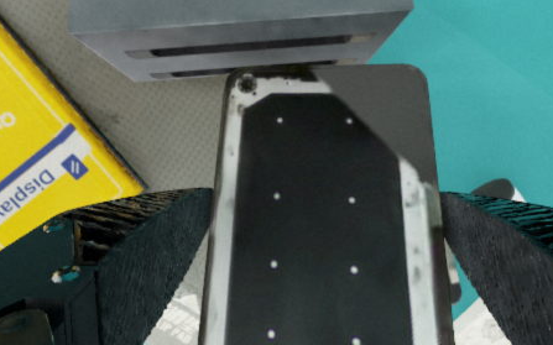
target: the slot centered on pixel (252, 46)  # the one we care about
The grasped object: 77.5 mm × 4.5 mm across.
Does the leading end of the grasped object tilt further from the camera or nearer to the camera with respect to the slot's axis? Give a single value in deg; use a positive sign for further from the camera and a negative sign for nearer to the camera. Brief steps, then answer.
If it were straight, the grasped object would be seen about 74° from end-on
It's seen about 64° from end-on
Its rear end leans 74 - 64 = 10° nearer to the camera, so its leading end points further from the camera
=> 10

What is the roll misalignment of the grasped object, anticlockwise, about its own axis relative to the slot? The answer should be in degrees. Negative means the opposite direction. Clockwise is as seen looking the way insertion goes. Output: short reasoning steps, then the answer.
Across its leading end, its midline runs from (237, 68) to (412, 65)
Matched to the slot, that would run from (235, 62) to (409, 71)
So it's rolled about 9° anticlockwise
=> 9

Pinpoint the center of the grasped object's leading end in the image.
(322, 67)

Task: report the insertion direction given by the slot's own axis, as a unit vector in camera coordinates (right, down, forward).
[-0.08, -0.97, 0.21]

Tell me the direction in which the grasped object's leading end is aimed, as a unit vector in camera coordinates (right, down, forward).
[0.05, -0.93, 0.36]

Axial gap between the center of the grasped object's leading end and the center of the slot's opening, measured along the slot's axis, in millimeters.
12.1 mm

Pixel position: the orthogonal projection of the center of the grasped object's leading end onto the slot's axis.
(254, 74)

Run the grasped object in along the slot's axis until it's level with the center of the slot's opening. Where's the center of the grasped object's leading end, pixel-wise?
(318, 38)
